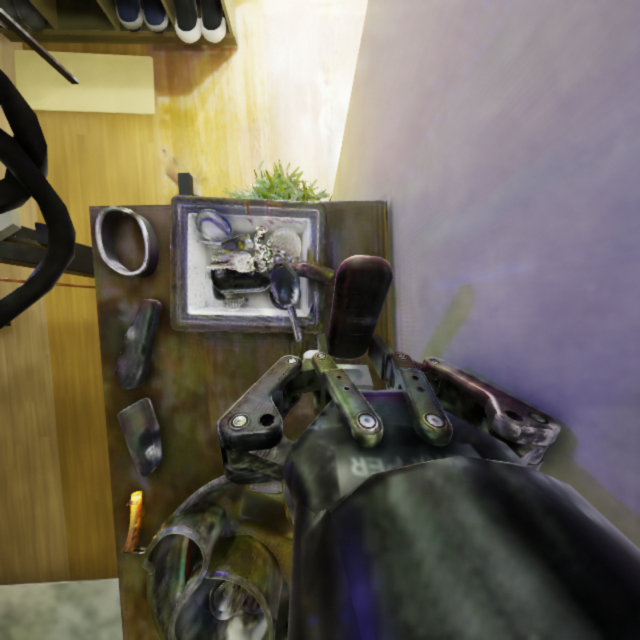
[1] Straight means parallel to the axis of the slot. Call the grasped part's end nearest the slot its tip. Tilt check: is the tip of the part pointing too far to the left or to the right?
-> left
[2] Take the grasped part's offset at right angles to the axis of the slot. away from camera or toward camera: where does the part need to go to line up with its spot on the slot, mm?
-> away from camera, 3.3 mm
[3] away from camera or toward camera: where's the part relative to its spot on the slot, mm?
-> toward camera, 3.3 mm
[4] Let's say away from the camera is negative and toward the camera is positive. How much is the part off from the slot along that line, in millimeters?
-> +3.3 mm
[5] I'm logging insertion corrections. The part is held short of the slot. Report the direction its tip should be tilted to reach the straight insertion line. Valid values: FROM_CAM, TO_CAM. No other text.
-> TO_CAM
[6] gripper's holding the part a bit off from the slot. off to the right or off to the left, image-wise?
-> to the left
